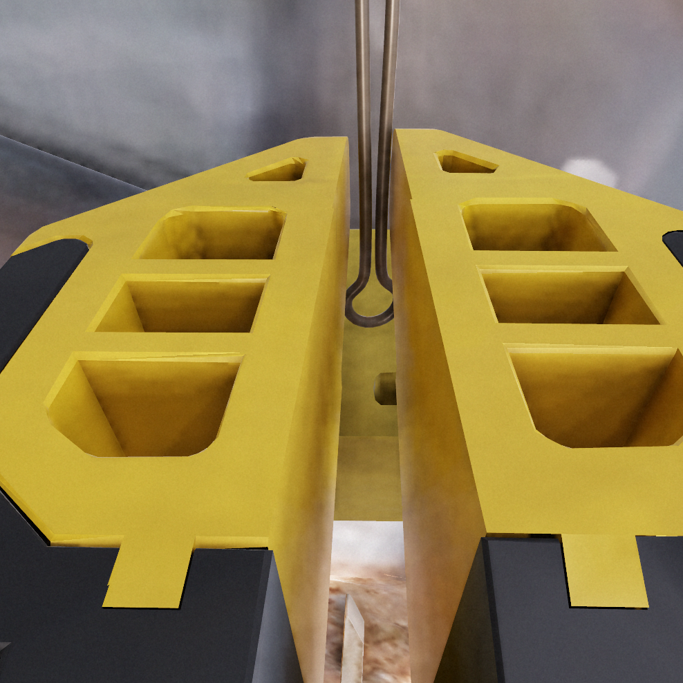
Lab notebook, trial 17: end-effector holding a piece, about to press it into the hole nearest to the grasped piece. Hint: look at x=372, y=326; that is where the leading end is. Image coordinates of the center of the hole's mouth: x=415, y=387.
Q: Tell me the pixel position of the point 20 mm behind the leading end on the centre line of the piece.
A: x=373, y=194
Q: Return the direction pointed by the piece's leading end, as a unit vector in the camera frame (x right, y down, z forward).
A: [0.01, 0.76, 0.65]
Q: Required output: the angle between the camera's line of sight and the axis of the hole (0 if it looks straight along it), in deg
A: 28
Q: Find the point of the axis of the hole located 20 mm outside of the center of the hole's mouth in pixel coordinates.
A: x=423, y=313
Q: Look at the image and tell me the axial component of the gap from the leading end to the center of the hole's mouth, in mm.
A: 16
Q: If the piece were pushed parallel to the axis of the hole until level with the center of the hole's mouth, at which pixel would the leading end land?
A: x=371, y=382
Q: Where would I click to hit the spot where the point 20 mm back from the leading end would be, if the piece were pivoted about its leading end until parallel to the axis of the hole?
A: x=373, y=230
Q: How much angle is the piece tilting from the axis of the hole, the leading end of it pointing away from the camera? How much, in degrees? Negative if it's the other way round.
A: -18
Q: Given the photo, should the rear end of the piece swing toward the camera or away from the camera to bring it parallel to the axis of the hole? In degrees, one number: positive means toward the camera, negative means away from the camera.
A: 18
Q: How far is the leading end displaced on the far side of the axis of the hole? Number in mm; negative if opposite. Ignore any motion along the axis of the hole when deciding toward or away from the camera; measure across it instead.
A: 0
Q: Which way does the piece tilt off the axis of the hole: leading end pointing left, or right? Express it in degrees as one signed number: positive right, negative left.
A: 1
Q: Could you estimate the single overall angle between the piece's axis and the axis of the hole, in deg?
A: 18
